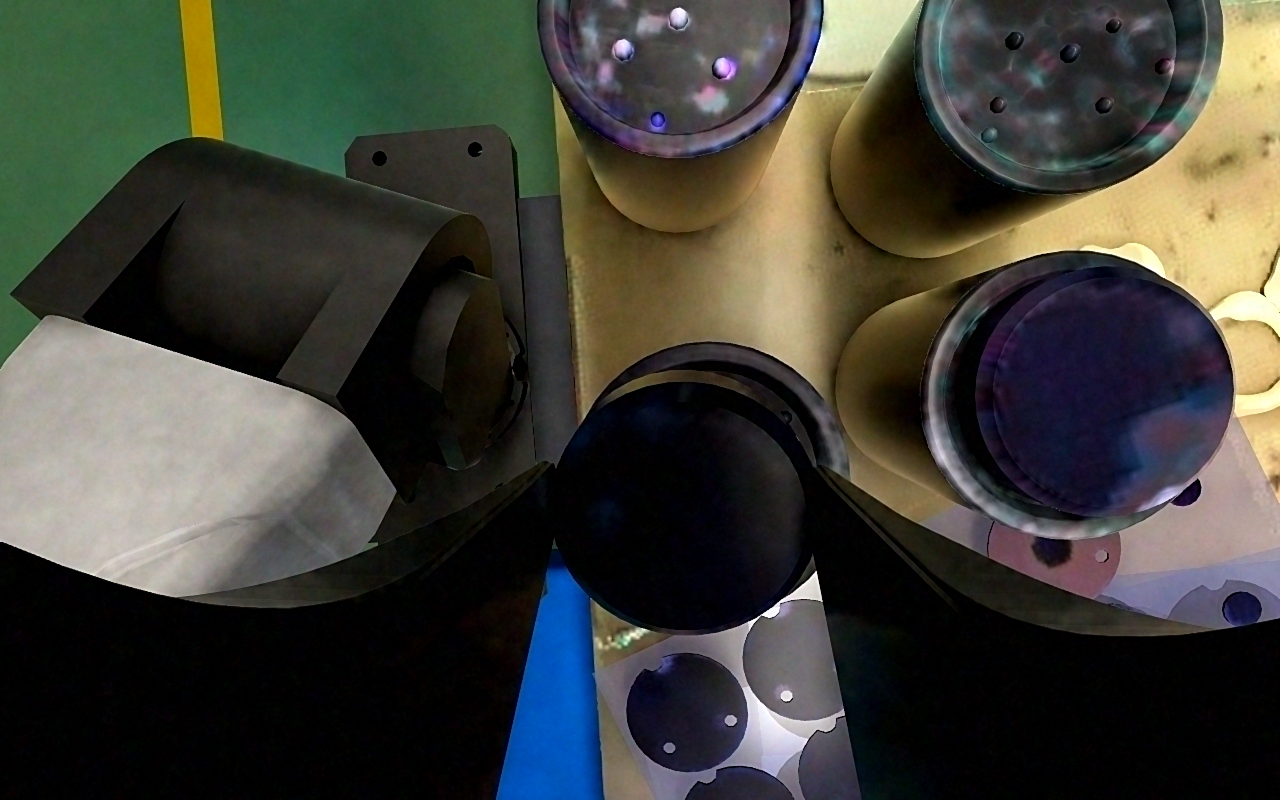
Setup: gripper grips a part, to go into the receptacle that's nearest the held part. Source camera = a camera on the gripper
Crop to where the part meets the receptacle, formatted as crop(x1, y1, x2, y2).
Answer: crop(410, 250, 890, 730)
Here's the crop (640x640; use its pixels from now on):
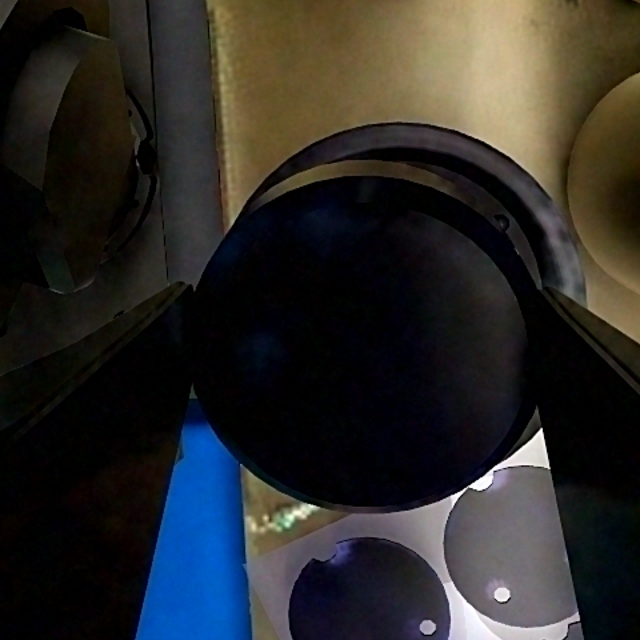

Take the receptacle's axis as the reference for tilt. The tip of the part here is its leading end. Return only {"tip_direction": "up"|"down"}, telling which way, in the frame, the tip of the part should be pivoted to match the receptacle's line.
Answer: {"tip_direction": "down"}

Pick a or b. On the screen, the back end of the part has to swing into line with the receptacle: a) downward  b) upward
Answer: b

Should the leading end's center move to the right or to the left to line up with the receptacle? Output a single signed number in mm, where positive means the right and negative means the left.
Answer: 6.5

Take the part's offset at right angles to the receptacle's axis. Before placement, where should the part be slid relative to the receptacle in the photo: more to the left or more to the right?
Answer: It should be slid more to the right.
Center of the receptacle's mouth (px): [398, 309]
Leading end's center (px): [365, 321]
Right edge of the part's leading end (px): [532, 323]
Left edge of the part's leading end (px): [202, 318]
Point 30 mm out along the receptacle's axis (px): [407, 341]

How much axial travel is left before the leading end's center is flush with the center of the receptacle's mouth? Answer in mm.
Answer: Can't tell exactly from nearly end-on: probably 8 to 26 mm. A side view would help.
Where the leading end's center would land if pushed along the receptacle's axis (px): [364, 308]
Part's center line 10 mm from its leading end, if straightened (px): [365, 332]
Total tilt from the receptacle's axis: 10 deg
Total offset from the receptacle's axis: 6.5 mm
